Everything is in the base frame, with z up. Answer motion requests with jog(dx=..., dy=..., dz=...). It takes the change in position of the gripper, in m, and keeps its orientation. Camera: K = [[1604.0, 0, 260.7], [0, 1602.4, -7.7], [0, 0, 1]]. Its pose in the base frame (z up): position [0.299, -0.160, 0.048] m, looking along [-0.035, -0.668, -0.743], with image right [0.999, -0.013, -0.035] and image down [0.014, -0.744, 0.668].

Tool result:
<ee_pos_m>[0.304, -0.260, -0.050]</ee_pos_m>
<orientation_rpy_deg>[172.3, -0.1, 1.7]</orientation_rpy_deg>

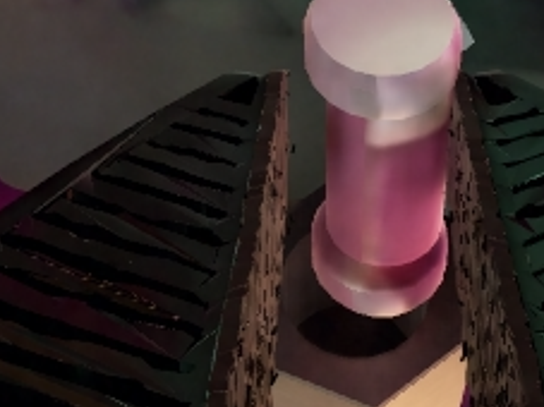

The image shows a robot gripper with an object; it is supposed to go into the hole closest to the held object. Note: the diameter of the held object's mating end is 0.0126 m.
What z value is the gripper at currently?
-0.050 m
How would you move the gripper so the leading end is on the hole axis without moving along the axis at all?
jog(dx=-0.002, dy=0.000, dz=0.002)
